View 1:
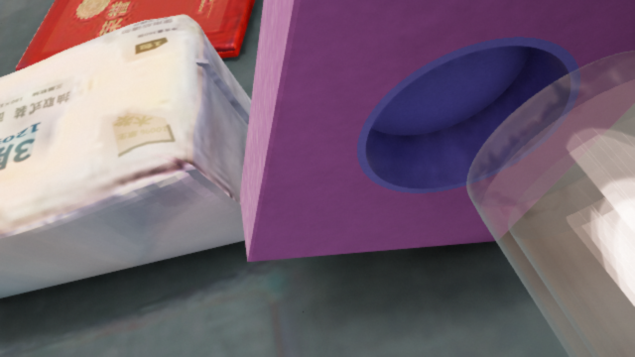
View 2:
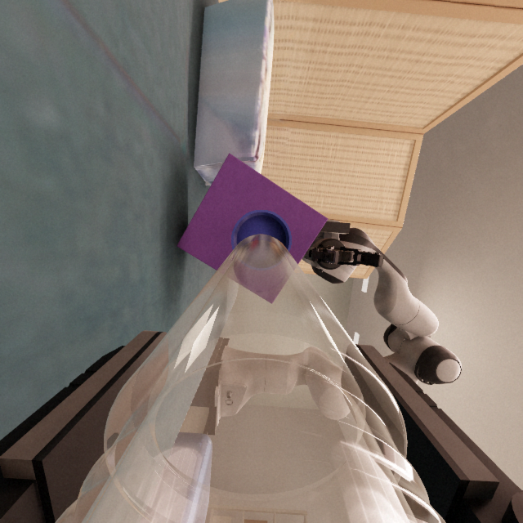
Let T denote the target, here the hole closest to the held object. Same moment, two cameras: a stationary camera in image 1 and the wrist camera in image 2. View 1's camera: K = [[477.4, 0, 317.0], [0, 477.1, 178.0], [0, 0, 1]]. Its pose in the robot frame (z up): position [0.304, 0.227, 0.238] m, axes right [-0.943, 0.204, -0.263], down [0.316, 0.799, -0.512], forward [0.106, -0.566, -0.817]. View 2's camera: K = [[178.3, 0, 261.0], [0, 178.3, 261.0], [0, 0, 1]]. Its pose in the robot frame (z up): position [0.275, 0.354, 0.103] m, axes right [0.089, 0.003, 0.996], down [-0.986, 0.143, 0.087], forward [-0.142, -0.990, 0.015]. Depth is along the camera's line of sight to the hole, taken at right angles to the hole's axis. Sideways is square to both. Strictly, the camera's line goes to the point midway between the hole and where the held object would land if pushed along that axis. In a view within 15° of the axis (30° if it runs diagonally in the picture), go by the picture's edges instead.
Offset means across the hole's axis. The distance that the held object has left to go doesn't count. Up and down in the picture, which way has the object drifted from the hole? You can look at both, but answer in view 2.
Down
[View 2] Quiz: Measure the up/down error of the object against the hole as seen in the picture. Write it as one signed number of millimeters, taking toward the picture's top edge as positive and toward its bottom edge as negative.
-25 mm
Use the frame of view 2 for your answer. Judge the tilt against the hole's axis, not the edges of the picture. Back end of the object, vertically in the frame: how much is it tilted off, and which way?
7.5°, down
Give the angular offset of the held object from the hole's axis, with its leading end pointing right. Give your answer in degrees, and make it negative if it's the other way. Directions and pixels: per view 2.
+0.3
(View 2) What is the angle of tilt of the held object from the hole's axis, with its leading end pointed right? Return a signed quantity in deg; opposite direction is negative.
+0.3
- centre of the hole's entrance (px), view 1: [465, 129]
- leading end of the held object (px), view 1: [565, 140]
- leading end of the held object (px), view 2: [260, 262]
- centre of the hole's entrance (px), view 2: [261, 240]
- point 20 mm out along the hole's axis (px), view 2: [261, 240]
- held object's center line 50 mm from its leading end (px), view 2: [260, 277]
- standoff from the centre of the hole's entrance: 16 mm
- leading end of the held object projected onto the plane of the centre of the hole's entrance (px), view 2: [260, 261]
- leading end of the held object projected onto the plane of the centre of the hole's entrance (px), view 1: [541, 102]
